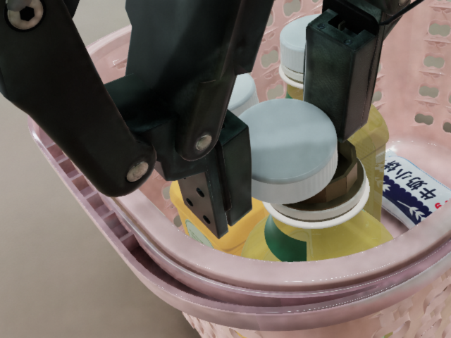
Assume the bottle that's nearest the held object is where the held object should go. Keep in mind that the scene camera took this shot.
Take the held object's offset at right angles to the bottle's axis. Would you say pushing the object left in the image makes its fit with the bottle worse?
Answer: Yes

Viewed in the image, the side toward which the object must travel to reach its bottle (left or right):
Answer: Right

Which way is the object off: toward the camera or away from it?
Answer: Toward the camera, 4.6 mm.

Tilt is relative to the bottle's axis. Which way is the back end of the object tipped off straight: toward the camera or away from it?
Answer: The back end is tipped toward the camera.

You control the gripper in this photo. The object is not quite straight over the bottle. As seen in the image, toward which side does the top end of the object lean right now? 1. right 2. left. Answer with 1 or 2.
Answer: 1
